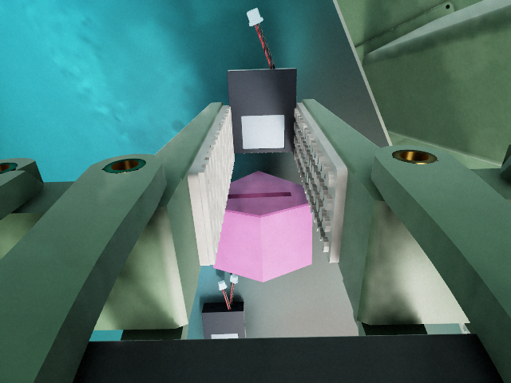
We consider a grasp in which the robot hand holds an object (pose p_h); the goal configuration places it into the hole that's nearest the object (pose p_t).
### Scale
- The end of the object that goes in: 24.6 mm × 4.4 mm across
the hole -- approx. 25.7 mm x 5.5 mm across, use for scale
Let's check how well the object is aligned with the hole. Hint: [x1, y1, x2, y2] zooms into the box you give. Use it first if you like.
[80, 0, 350, 270]
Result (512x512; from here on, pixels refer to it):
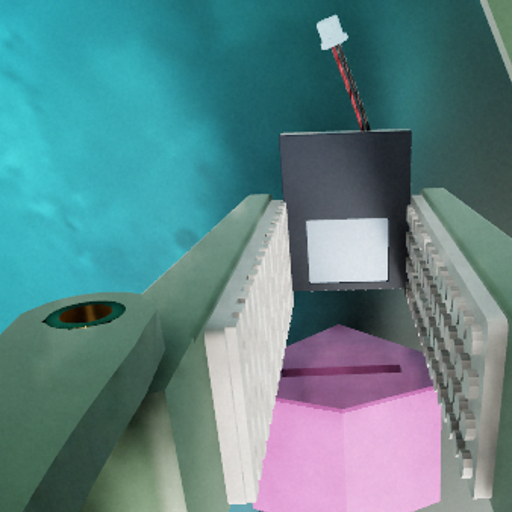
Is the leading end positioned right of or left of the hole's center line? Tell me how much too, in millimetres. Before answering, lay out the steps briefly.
Leading end at [348, 286], hole at [340, 370]
Gap along the axis ≈ 17.4 mm
Pushed straight in, it lands at [351, 365]
Its miss has a component of 10.7 px right
Scale that way ≈ 4.63 px/mm
Offset = 10.7 / 4.63 = 2.3 mm
So: 2.3 mm right
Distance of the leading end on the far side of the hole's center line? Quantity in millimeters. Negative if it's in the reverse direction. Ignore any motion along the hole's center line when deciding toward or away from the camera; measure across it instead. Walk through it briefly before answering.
Leading end at [348, 286], hole at [340, 370]
Gap along the axis ≈ 17.4 mm
Pushed straight in, it lands at [351, 365]
Its miss has a component of 4.7 px away from the camera
Scale that way ≈ 1.43 px/mm
Offset = 4.7 / 1.43 = 3.3 mm
So: 3.3
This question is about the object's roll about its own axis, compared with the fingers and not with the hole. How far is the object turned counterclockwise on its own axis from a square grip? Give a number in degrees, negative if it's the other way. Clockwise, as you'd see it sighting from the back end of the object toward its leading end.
-1
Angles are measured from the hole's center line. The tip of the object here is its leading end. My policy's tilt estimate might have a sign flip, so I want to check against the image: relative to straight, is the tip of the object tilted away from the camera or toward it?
The tip is tilted away from the camera.
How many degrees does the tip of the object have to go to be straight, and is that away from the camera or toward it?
9°, toward the camera
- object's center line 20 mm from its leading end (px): [346, 188]
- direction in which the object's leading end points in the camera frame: [0.04, 0.90, 0.44]
